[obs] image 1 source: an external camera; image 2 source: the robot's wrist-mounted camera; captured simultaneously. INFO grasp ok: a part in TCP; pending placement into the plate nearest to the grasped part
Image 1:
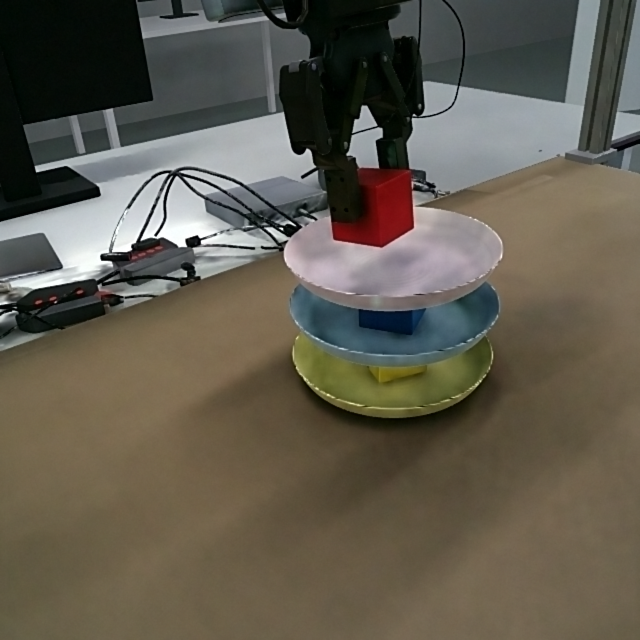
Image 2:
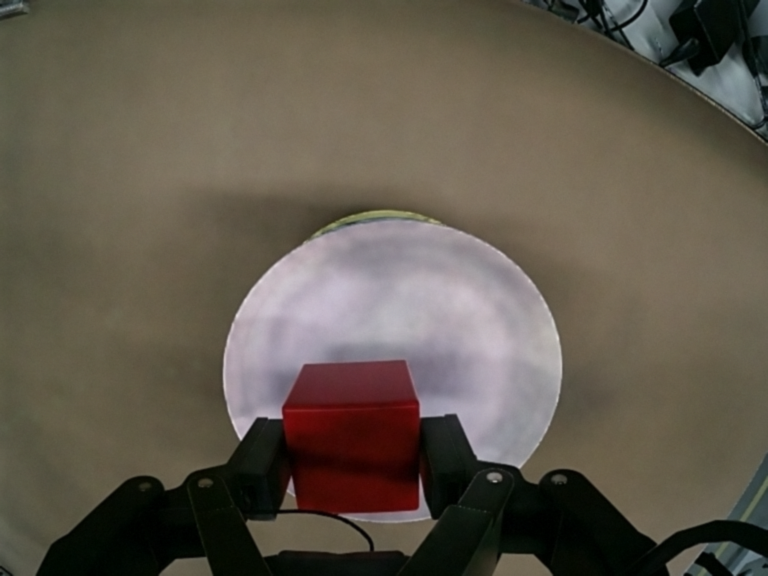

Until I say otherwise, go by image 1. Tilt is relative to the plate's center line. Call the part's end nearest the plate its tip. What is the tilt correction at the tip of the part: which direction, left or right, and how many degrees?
Left, 4°
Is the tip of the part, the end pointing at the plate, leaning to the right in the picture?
Yes
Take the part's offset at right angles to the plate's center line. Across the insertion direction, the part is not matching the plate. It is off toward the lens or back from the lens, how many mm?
Toward the lens, 13.5 mm.
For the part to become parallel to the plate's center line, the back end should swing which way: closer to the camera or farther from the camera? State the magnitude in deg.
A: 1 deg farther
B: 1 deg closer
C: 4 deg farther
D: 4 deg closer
D
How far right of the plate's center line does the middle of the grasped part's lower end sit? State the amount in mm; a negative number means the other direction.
-13.9
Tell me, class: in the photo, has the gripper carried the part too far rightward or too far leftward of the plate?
It has carried it too far leftward.
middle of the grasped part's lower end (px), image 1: (373, 235)
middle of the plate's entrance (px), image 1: (390, 245)
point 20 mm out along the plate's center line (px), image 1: (390, 224)
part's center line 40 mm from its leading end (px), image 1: (369, 187)
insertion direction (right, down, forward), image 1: [0.05, 0.86, 0.51]
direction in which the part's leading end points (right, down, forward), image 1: [0.12, 0.89, 0.44]
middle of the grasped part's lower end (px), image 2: (357, 409)
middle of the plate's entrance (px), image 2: (394, 399)
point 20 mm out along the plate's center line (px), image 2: (397, 419)
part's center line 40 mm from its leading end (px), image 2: (355, 451)
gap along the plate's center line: 15.8 mm
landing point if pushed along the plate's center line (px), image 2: (358, 393)
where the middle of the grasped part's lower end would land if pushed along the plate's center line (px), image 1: (374, 252)
